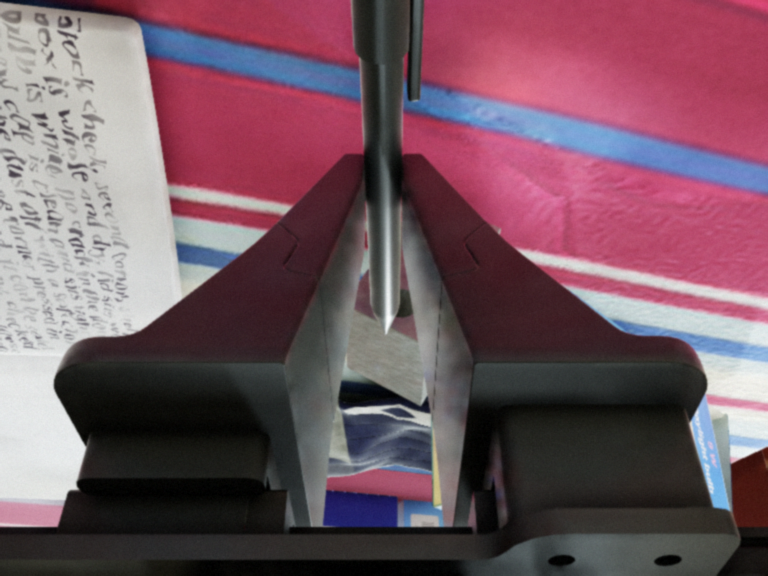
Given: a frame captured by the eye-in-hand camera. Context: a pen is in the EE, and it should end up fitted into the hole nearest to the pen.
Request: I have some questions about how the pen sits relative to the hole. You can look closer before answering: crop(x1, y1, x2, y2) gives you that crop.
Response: crop(300, 230, 470, 400)
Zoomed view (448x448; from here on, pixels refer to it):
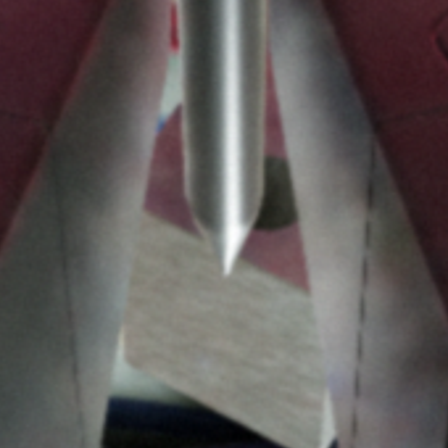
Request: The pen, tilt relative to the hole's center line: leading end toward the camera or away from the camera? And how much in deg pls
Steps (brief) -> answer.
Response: If it were straight, the pen would be seen about 29° from end-on
It's seen about 28° from end-on
Its rear end leans 29 - 28 = 1° toward the camera, so its leading end points away from the camera
So: away, 1°
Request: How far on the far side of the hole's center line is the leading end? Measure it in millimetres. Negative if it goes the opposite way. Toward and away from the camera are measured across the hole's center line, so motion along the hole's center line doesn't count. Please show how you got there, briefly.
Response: Leading end at (225, 271), hole at (267, 192)
Gap along the axis ≈ 0.3 mm
Pushed straight in, it lands at (225, 273)
Its miss has a component of 81.5 px toward the camera
Scale that way ≈ 8.39 px/mm
Offset = 81.5 / 8.39 = 9.7 mm
So: -9.7
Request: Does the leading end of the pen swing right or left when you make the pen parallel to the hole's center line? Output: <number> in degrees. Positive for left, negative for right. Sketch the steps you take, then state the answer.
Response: Leading end at (225, 271)
30 mm back along its center line: (223, 115)
If it were straight, that would be at (228, 110)
The difference has a component of 5.1 px left
At about 11.11 px/mm, that's 5.1 / 11.11 = 0.5 mm
Its rear end leans asin(0.5 / 30) = 1° that way, so its leading end points right
So: 1
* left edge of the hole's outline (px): (223, 191)
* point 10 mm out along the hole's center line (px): (269, 141)
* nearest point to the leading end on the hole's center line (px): (267, 191)
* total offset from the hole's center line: 10.5 mm
